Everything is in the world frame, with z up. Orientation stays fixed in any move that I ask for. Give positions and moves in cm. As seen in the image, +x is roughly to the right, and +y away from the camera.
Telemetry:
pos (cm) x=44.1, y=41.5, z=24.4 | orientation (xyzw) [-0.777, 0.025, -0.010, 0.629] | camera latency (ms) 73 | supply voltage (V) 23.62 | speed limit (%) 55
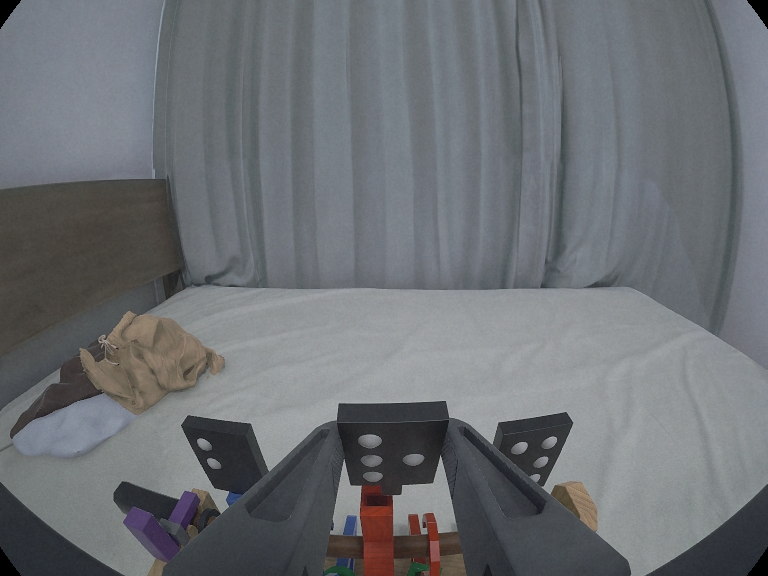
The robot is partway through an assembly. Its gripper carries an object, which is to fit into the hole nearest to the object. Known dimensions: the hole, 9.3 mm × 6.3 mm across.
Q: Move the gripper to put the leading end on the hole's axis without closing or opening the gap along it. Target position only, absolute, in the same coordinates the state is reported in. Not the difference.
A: x=43.5, y=41.9, z=24.4

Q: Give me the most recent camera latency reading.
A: 73 ms

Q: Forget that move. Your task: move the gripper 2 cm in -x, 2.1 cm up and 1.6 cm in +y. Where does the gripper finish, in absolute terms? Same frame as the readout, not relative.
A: x=42.1, y=43.1, z=26.5
